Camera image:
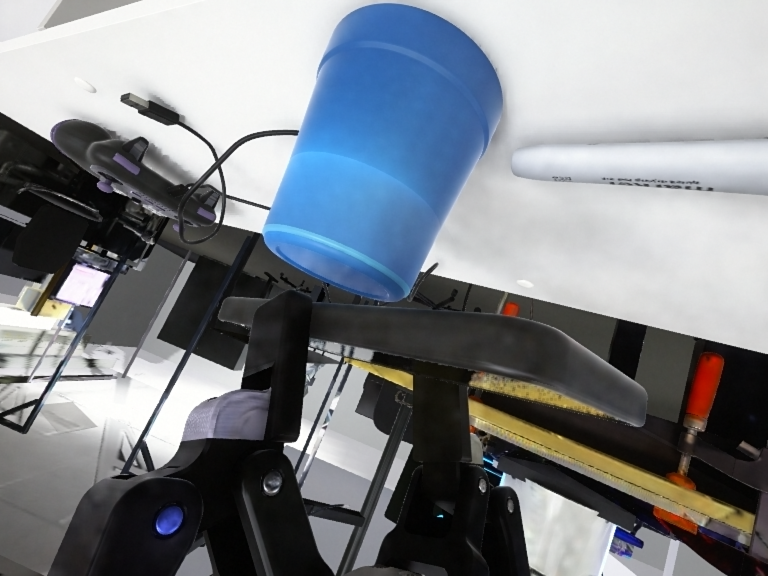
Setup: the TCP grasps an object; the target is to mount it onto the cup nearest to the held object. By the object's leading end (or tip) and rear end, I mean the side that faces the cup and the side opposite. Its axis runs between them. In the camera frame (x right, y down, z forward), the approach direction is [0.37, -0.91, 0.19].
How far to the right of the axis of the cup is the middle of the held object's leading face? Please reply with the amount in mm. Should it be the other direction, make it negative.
25.6

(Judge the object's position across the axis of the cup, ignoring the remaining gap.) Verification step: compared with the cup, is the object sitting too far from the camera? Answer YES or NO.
NO

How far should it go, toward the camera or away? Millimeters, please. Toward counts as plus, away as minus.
-13.9 mm

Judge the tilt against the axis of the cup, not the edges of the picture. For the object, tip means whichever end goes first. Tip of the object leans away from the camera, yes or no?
Yes

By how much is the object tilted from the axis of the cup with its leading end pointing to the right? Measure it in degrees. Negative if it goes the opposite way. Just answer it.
-7

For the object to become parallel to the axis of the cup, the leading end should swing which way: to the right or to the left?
right
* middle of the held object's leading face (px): (387, 331)
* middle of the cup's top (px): (332, 274)
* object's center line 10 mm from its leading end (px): (379, 361)
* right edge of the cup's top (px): (400, 302)
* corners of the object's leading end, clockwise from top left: (219, 294), (544, 312), (655, 391), (343, 337)
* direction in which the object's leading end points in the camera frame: [0.26, -0.94, 0.23]
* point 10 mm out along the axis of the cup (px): (321, 298)
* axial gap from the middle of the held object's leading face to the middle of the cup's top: 13.2 mm
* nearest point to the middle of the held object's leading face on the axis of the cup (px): (318, 306)
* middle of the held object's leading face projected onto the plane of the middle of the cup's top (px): (402, 295)
